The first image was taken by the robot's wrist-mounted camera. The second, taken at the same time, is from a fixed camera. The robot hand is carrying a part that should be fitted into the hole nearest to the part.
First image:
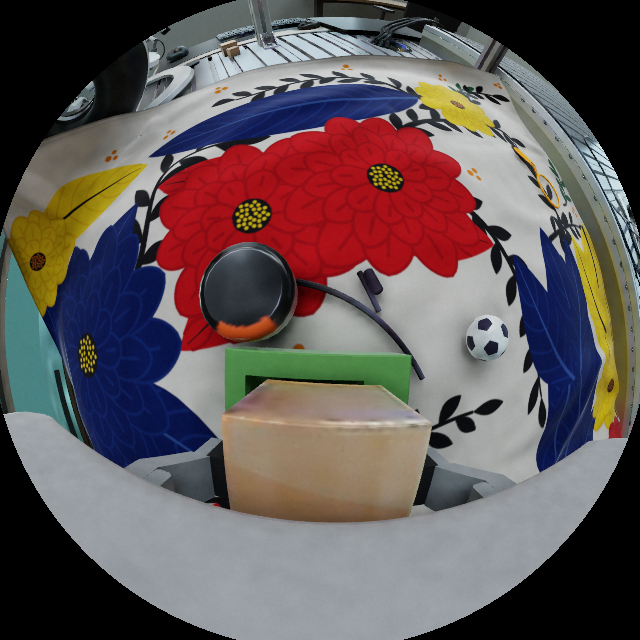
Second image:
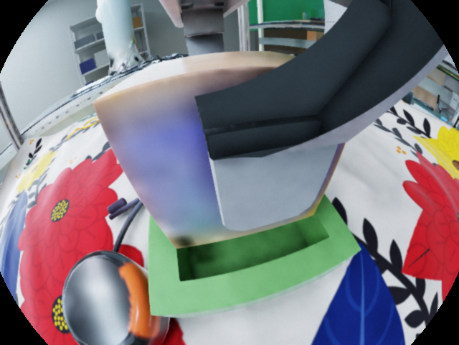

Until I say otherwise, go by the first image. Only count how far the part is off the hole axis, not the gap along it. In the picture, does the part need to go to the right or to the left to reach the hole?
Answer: It needs to go to the left.

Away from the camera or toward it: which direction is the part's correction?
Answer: Away from the camera.

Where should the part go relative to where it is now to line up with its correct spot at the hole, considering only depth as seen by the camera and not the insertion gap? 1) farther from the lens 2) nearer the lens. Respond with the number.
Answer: 1
